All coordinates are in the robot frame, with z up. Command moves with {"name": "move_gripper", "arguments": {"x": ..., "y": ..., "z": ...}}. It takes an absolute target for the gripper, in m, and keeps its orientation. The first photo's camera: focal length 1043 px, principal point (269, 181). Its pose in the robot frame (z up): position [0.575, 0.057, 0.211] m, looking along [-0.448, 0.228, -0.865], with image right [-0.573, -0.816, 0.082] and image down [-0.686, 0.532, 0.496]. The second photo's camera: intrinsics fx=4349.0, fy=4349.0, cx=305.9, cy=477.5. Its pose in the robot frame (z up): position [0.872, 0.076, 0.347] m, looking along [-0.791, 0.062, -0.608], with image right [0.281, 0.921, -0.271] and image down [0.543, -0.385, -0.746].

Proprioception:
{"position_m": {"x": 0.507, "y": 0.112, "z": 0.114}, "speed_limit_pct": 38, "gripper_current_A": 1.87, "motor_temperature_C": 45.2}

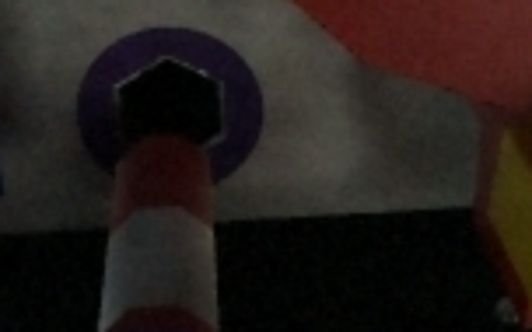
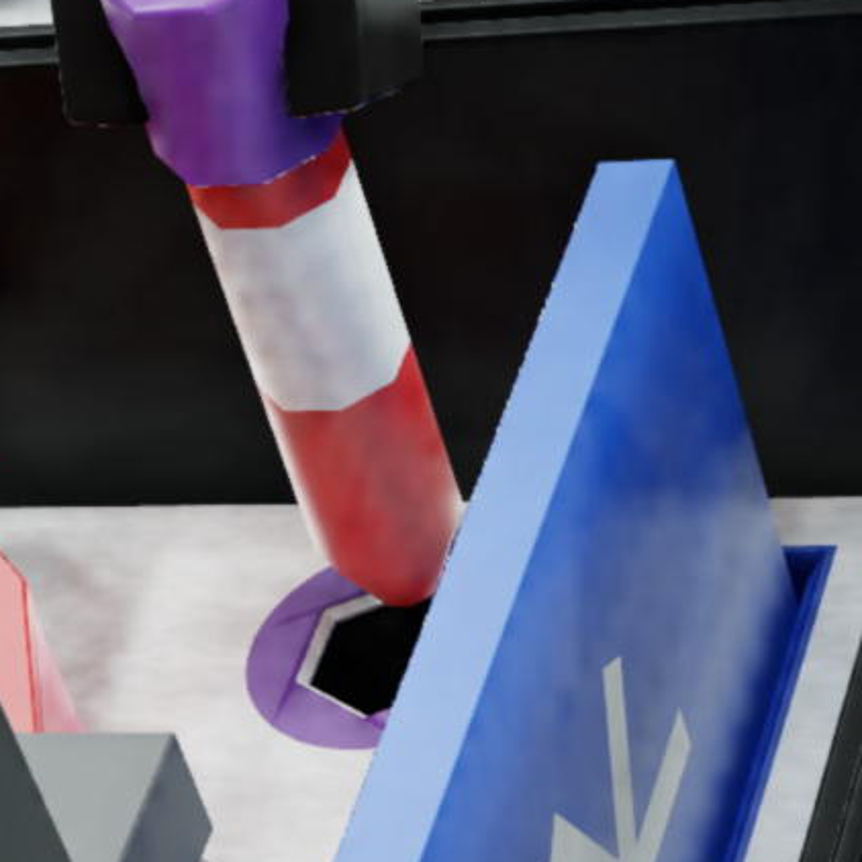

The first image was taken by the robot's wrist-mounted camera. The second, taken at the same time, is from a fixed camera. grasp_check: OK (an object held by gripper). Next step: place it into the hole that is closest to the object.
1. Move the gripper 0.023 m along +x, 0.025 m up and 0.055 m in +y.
{"name": "move_gripper", "arguments": {"x": 0.530, "y": 0.167, "z": 0.139}}
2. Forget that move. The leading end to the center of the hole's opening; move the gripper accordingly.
{"name": "move_gripper", "arguments": {"x": 0.511, "y": 0.108, "z": 0.111}}
